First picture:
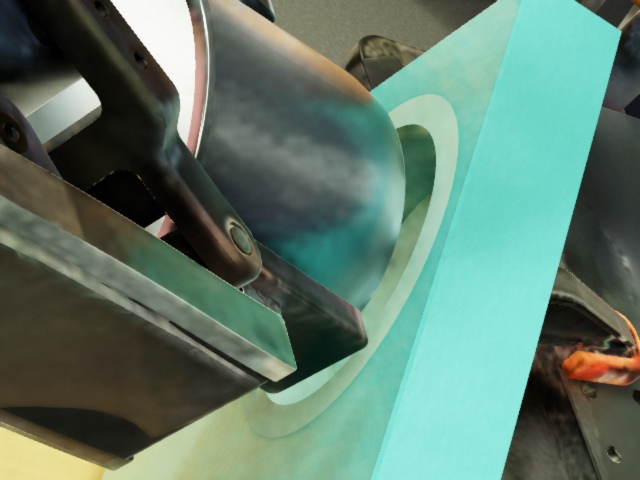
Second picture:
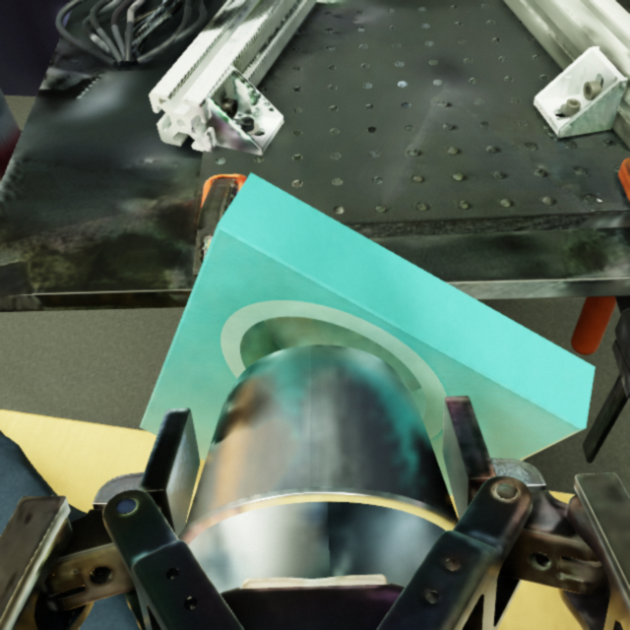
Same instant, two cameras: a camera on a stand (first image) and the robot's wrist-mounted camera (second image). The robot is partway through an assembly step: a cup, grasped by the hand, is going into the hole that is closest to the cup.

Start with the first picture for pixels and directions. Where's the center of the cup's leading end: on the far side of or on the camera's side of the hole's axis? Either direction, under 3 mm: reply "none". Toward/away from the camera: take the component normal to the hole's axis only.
Camera's side

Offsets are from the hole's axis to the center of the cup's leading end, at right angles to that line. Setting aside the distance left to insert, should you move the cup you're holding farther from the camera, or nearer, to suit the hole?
Farther

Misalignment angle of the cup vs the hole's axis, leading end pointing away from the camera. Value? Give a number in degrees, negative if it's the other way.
19.7

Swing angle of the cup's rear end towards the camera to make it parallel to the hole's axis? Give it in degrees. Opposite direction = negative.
-19.7

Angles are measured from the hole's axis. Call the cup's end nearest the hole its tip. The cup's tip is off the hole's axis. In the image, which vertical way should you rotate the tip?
Down

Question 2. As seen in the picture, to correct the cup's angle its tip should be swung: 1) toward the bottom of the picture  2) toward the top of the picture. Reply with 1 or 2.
1
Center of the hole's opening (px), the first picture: (343, 261)
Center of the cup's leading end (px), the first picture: (316, 219)
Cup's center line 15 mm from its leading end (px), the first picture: (258, 202)
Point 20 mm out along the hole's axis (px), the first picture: (264, 219)
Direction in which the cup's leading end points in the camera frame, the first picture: [0.77, 0.22, 0.60]
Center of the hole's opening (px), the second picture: (330, 382)
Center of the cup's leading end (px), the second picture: (319, 398)
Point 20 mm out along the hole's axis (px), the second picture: (309, 431)
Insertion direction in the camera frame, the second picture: [0.35, -0.74, 0.57]
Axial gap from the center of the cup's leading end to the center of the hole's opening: 11.6 mm
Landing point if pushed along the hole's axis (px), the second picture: (331, 370)
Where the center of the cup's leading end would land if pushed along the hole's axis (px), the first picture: (361, 244)

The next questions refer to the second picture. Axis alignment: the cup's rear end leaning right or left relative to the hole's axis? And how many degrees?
19.5° right

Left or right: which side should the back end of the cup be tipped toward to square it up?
Left
